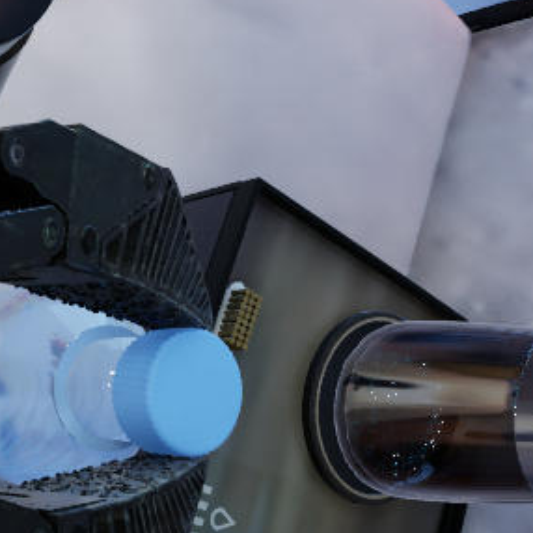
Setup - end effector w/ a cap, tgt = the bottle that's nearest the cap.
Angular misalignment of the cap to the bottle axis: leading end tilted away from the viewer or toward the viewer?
toward
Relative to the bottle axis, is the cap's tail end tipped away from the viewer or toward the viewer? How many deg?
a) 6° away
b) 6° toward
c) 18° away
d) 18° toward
a
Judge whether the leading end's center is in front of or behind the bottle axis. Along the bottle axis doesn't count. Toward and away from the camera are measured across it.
behind
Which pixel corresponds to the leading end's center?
(161, 391)
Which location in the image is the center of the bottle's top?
(130, 389)
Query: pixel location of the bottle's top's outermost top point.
(133, 336)
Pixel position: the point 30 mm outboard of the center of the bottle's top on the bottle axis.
(199, 392)
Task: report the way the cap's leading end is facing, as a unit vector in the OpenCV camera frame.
[-0.84, -0.01, 0.54]
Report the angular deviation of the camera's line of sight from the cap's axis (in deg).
38°
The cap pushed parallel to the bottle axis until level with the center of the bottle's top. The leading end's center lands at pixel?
(153, 391)
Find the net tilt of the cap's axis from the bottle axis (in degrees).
6°
